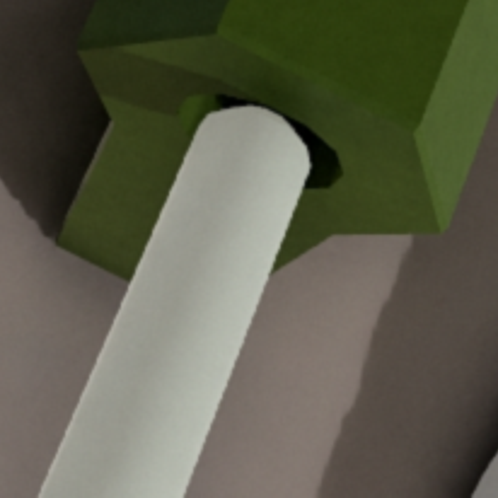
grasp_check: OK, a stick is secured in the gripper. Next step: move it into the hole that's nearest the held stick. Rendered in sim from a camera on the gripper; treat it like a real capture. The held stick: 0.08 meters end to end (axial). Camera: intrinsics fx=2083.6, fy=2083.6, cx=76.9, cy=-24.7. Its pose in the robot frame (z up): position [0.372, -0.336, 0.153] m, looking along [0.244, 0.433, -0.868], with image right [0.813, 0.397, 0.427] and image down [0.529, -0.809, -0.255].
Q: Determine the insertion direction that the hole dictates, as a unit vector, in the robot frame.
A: [0.00, 1.00, 0.00]

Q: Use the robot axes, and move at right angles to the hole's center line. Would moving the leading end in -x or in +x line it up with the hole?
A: +x

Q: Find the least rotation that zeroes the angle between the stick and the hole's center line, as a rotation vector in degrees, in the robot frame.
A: [10, 0, 3]

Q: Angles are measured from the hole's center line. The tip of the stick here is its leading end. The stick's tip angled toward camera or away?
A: away

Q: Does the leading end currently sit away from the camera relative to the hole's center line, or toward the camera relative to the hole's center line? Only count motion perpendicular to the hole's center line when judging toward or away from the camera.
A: Toward

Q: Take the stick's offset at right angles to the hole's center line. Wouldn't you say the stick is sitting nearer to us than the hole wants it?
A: Yes

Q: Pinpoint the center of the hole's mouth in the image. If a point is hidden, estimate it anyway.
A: (259, 142)

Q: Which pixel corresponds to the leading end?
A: (262, 127)

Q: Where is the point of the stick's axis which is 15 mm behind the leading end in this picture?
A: (176, 336)

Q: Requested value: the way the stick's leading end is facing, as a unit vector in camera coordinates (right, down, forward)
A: [0.37, -0.72, 0.59]

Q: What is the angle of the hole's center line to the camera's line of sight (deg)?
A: 66°

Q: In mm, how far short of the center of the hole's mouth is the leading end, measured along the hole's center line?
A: 0.6 mm

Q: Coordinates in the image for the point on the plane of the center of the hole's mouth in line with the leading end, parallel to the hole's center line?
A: (265, 119)

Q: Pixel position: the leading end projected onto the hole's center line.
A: (256, 150)

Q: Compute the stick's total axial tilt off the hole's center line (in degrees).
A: 10°
